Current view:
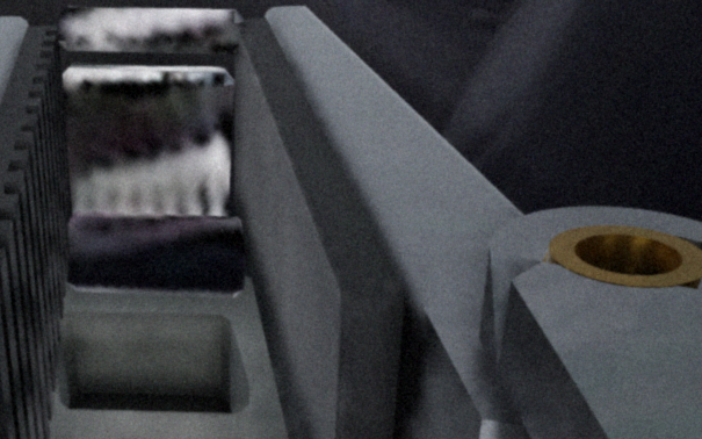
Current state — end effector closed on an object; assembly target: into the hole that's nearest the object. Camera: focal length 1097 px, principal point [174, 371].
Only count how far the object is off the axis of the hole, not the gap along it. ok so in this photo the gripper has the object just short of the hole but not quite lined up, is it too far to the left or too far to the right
too far to the right

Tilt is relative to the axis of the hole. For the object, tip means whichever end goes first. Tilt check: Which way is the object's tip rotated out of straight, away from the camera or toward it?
The tip is rotated 23° toward the camera.

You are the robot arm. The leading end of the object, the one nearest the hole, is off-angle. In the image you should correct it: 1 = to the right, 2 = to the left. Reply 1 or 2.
1

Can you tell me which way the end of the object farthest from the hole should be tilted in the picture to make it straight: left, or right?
Left
